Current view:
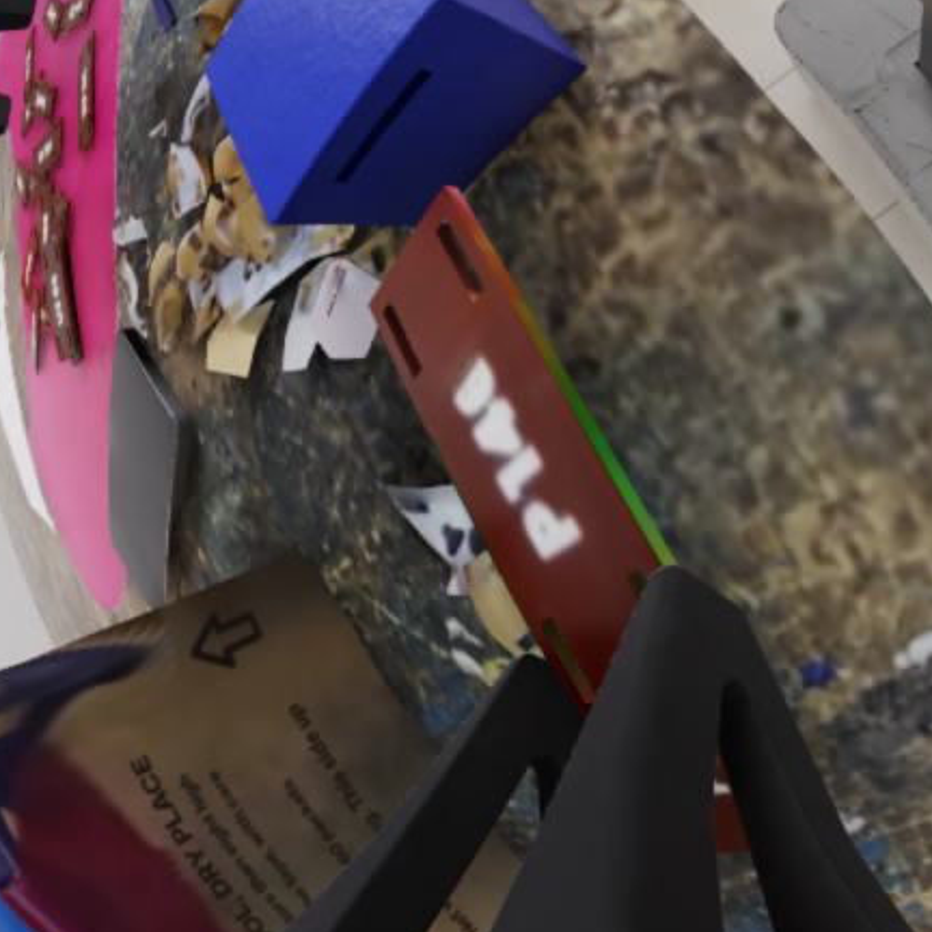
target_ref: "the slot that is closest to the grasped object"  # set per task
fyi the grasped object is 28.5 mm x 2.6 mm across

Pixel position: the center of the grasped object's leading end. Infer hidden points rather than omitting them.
(408, 249)

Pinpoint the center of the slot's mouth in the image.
(379, 128)

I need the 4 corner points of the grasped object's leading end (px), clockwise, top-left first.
(444, 185), (457, 187), (380, 304), (367, 304)

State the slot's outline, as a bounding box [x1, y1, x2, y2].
[332, 68, 433, 183]

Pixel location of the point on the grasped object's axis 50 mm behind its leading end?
(551, 520)

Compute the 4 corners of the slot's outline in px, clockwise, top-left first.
(420, 68), (433, 72), (345, 183), (332, 182)

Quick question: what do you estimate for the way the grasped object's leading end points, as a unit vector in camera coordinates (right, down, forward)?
[-0.48, -0.84, 0.23]

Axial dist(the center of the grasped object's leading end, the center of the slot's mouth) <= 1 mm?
No

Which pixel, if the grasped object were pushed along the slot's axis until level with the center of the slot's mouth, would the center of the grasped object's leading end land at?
(346, 141)

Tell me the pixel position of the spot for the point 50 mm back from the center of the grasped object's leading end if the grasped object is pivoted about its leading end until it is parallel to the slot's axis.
(568, 513)

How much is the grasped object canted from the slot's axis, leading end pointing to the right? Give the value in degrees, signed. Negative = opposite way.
+3

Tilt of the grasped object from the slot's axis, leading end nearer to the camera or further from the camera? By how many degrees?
Further, 9°

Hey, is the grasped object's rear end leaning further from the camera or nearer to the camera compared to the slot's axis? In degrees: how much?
Nearer, 9°

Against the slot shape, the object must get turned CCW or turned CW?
CW

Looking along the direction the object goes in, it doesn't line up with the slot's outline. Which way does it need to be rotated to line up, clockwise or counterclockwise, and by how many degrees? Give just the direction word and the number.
clockwise 7

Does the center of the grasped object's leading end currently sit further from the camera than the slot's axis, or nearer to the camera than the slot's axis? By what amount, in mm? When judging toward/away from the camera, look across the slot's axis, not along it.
Nearer, 2.0 mm

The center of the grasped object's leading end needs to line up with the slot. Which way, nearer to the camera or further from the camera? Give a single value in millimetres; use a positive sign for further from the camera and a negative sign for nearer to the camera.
+2.0

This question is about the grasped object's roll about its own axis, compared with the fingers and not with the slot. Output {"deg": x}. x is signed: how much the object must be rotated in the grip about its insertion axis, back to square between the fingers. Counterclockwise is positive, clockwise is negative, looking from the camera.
{"deg": -7}

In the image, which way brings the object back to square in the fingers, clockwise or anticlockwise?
clockwise
